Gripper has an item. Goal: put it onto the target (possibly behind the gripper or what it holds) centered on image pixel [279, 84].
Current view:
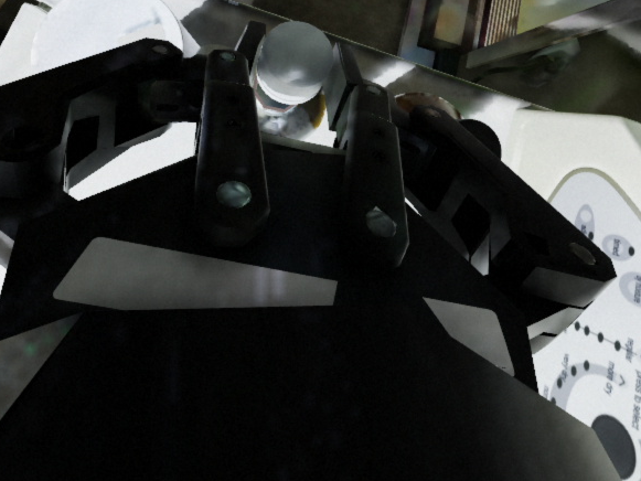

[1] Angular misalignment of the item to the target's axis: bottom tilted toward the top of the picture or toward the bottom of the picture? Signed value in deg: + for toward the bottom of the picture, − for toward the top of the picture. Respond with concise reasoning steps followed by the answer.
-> Bottom at (290, 71)
20 mm back along its center line: (299, 52)
If it were straight, that would be at (294, 64)
The difference has a component of 12.2 px toward the top of the picture
At about 2.46 px/mm, that's 12.2 / 2.46 = 5.0 mm
Its top leans asin(5.0 / 20) = 14° that way, so its bottom points toward the bottom of the picture
Final answer: 14

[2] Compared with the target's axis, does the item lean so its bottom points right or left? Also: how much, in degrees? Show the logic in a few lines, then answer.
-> Bottom at (290, 71)
20 mm back along its center line: (299, 52)
If it were straight, that would be at (294, 64)
The difference has a component of 6.0 px right
At about 2.5 px/mm, that's 6.0 / 2.5 = 2.4 mm
Its top leans asin(2.4 / 20) = 7° that way, so its bottom points left
Final answer: Left, 7°

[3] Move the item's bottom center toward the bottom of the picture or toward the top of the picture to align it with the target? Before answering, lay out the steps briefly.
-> Bottom at (290, 71), target at (279, 84)
Gap along the axis ≈ 6.5 mm
Pushed straight on, it lands at (289, 73)
Its miss has a component of 11.0 px toward the top of the picture
Scale that way ≈ 2.13 px/mm
Offset = 11.0 / 2.13 = 5.2 mm
Final answer: Down
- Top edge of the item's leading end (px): (289, 41)
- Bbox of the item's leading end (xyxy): [256, 41, 323, 104]
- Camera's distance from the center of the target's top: 16.7 cm
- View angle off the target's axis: 7°
